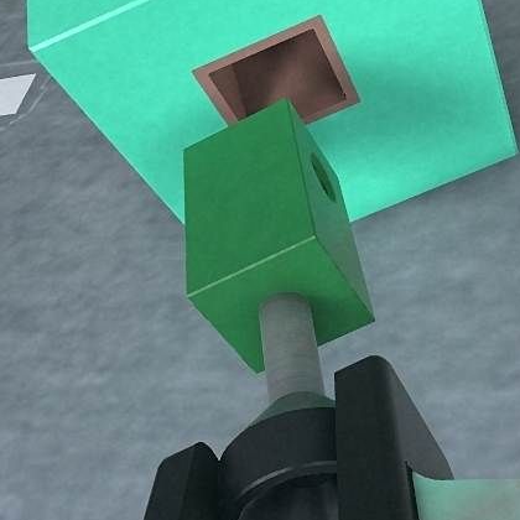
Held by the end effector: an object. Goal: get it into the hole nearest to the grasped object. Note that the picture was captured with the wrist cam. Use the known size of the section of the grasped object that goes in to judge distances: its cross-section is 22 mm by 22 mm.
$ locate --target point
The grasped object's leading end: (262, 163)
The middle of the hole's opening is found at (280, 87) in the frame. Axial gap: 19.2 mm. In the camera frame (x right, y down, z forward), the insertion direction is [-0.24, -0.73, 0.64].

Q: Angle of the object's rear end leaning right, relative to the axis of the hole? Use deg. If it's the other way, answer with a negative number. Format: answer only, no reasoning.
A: -3

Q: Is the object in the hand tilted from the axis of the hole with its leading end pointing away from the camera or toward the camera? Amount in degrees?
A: Away, 13 degrees

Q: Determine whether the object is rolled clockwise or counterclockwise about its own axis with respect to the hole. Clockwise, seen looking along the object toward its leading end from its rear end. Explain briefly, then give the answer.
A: Across its leading end, its midline runs from (212, 188) to (313, 138)
Matched to the hole, that would run from (210, 184) to (315, 142)
So it's rolled about 5° counterclockwise
Answer: Counterclockwise
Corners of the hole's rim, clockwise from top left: (207, 74), (313, 27), (347, 99), (251, 140)
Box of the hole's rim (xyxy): [207, 27, 347, 140]
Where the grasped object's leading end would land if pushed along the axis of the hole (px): (244, 94)
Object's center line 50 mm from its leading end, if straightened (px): (326, 406)
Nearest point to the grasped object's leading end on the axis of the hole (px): (301, 155)
